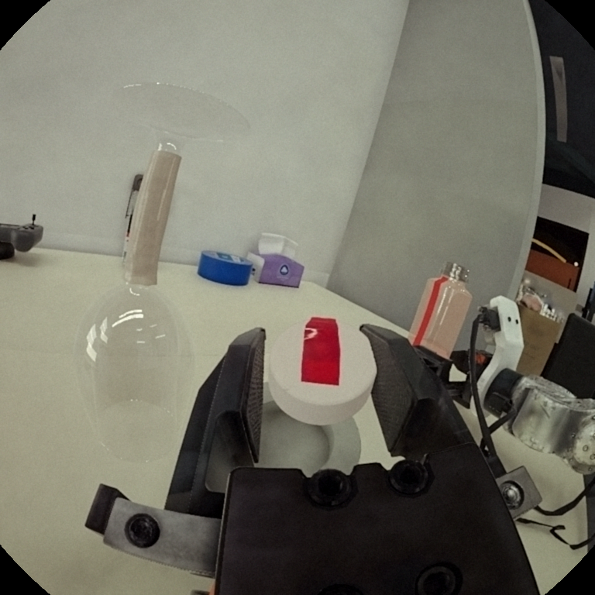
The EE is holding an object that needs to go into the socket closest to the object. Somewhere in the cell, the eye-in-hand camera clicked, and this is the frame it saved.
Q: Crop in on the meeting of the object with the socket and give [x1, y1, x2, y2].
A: [180, 250, 440, 510]
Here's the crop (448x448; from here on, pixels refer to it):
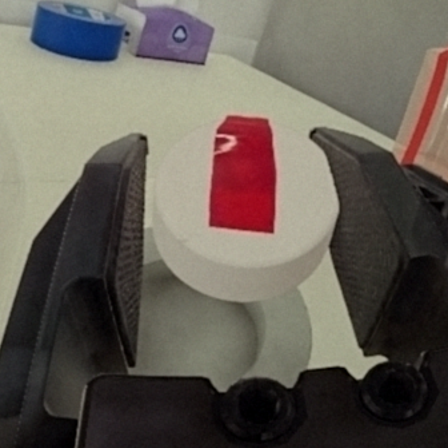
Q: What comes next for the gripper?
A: Swing the object's back end 4° to the right and 8° further from the camera, pivoting on its leading end. Shift the object 8.1 mm to the left and 13.0 mm nearer to the camera. Then slide it straight in.
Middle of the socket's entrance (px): (185, 321)
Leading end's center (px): (243, 219)
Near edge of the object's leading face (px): (228, 301)
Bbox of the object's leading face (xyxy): [153, 152, 330, 302]
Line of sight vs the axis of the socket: 28°
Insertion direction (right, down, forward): [-0.10, 0.84, 0.54]
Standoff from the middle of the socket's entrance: 28.8 mm
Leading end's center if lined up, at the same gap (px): (196, 258)
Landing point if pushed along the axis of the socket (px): (225, 286)
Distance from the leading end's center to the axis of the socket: 15.3 mm
